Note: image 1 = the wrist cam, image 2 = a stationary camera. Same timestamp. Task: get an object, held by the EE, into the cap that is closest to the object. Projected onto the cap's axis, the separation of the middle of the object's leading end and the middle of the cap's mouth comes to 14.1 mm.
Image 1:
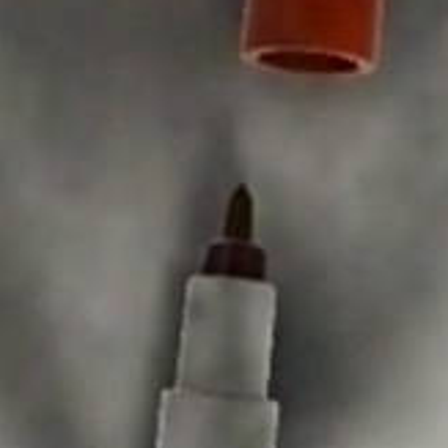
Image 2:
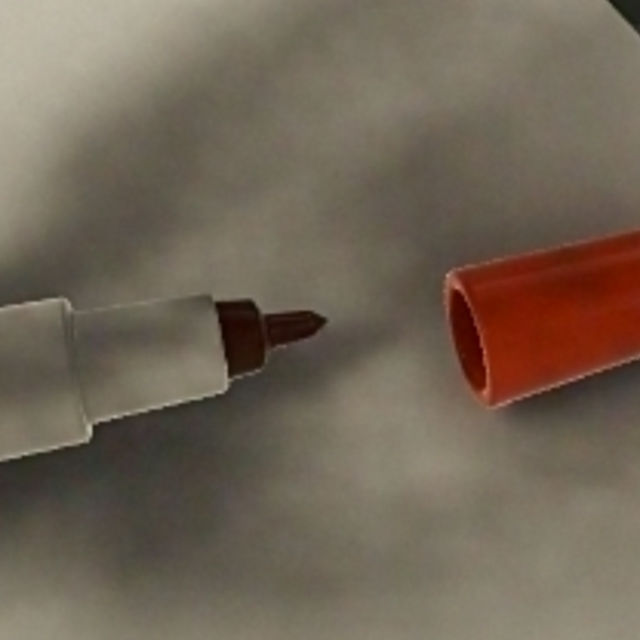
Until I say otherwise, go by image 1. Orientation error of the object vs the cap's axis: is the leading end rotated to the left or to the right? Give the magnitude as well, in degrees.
right, 1°
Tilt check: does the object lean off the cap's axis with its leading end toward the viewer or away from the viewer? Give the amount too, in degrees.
away, 5°
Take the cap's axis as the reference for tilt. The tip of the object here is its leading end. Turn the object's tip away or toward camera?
toward
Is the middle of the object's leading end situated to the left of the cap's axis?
yes
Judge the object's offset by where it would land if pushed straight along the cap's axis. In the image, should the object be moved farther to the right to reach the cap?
Yes
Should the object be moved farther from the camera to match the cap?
Yes
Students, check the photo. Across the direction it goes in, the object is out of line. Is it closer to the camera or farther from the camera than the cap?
Closer
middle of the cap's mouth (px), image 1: [307, 62]
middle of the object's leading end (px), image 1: [243, 181]
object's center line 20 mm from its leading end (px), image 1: [225, 347]
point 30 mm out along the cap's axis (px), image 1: [280, 319]
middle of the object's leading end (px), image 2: [330, 319]
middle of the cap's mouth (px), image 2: [466, 340]
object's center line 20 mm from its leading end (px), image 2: [141, 356]
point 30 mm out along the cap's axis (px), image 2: [197, 415]
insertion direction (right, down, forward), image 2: [0.93, -0.23, 0.29]
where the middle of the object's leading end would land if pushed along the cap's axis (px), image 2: [448, 288]
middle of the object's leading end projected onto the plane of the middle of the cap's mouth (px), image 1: [254, 54]
